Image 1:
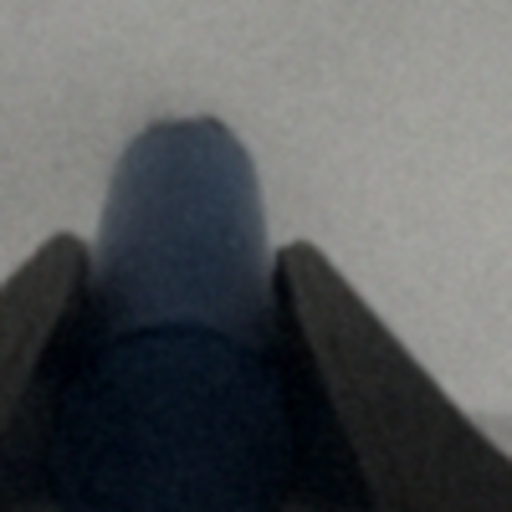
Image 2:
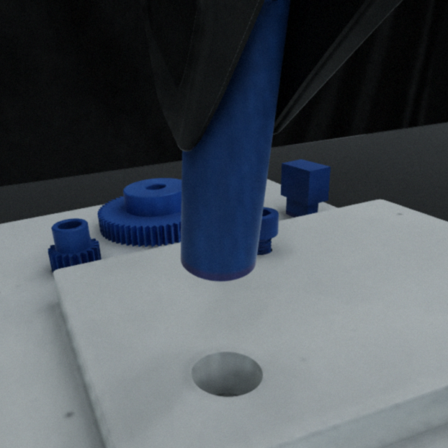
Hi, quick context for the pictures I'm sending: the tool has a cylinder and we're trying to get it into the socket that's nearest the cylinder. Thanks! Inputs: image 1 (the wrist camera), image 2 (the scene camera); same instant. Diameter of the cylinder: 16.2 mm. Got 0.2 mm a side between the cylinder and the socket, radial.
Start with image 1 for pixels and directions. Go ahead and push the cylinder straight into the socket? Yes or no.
No. Tilt the cylinder's back end 10° up in the image, pivoting on its leading end. Move the cylinder 2.1 mm down in the image. Then push it straight in.
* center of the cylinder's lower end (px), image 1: (184, 194)
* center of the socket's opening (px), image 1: (184, 178)
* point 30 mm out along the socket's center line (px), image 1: (185, 216)
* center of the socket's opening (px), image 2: (226, 372)
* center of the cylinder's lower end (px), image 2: (217, 260)
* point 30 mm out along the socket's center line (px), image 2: (223, 259)
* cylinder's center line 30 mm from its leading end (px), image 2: (227, 122)
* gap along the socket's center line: 29.0 mm
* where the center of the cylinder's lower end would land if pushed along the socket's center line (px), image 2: (221, 367)
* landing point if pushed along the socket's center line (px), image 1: (183, 161)

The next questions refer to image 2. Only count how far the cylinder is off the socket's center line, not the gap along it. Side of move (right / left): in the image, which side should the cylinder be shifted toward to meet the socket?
Right
